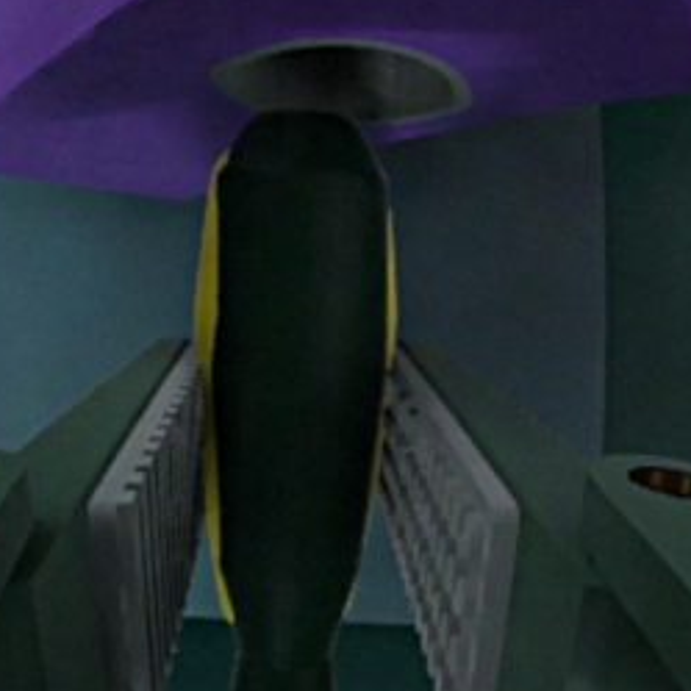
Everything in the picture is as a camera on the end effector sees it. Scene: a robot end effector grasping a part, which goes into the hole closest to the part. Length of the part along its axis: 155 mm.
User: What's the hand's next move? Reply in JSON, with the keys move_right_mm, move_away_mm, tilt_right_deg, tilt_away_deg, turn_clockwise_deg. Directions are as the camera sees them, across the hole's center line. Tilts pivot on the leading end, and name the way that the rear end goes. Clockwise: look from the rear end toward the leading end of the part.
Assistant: {"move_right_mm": 5.1, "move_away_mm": -4.3, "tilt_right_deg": 0, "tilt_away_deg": -9, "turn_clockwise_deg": 0}
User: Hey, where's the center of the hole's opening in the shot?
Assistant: (344, 87)
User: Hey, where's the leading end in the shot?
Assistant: (302, 109)
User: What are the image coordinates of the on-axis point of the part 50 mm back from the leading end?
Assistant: (290, 472)
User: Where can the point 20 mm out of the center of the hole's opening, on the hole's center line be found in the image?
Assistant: (339, 234)
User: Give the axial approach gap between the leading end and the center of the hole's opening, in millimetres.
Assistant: 1.8 mm
